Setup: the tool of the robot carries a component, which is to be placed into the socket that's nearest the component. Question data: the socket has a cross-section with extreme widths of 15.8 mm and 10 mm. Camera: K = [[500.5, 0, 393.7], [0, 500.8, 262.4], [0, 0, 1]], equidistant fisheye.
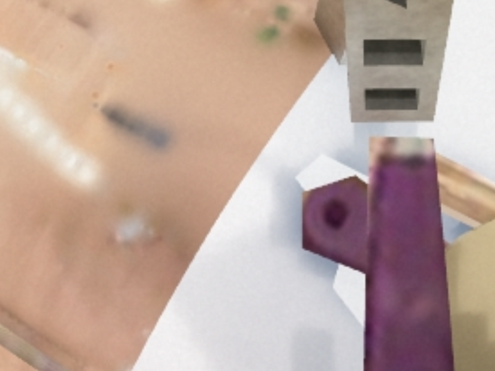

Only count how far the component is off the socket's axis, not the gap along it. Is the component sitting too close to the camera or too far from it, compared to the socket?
Too close
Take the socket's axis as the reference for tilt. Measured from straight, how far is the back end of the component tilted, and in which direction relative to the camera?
5°, away from the camera
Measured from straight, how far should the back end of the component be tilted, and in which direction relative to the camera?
5°, toward the camera
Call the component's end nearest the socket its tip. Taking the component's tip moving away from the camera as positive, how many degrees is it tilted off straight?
-5°
